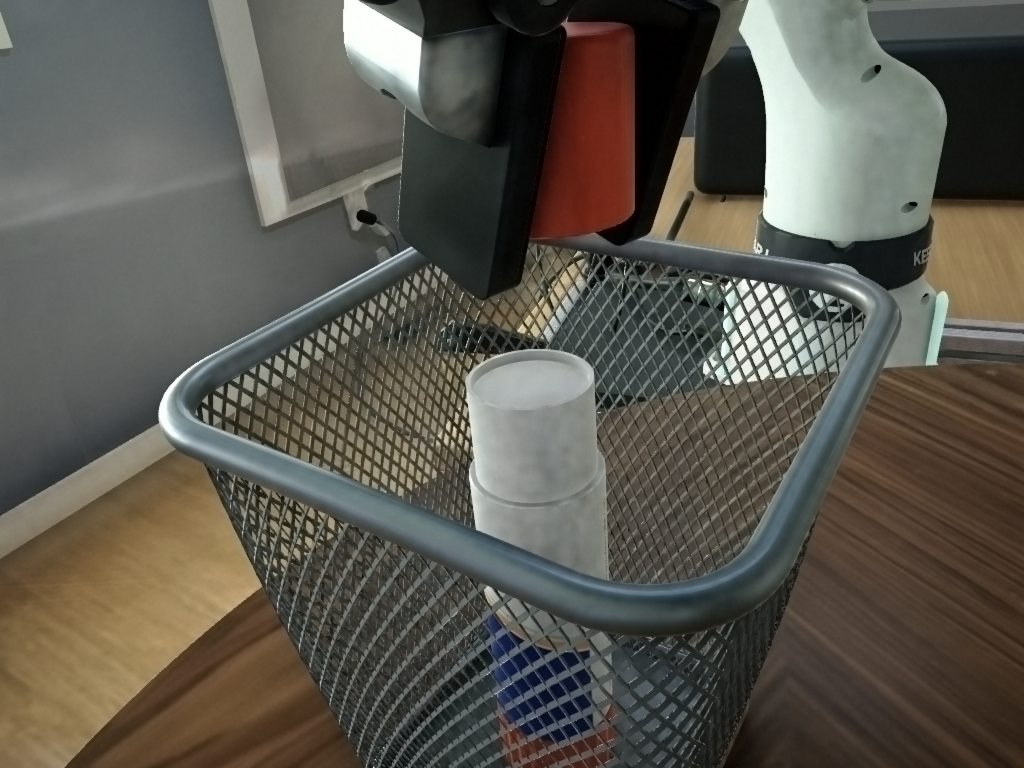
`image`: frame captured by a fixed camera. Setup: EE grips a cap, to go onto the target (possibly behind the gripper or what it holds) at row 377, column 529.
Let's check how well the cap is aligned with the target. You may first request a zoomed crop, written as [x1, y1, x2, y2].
[350, 0, 810, 460]
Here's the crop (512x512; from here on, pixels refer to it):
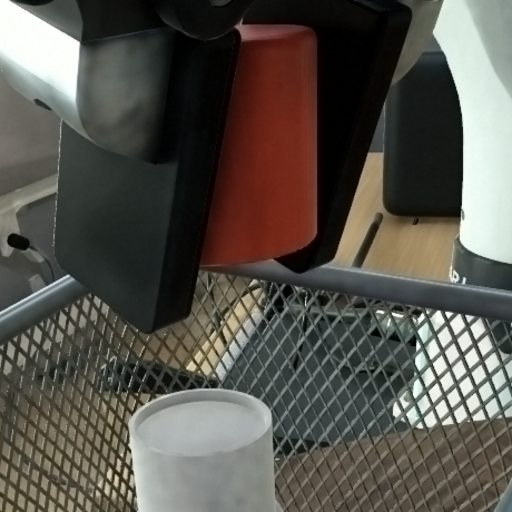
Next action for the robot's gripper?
Move the cap 4.9 mm left and 3.7 mm away from the camera. Then slide it straight on.
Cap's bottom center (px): (220, 236)
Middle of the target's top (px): (200, 419)
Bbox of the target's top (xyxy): [129, 387, 271, 456]
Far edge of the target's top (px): (198, 388)
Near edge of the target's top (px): (201, 456)
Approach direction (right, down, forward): [0.08, 0.88, 0.48]
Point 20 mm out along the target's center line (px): (190, 302)
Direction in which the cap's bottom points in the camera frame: [0.07, 0.88, 0.47]
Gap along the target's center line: 30.7 mm
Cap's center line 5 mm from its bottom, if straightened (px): (218, 201)
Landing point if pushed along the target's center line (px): (231, 428)
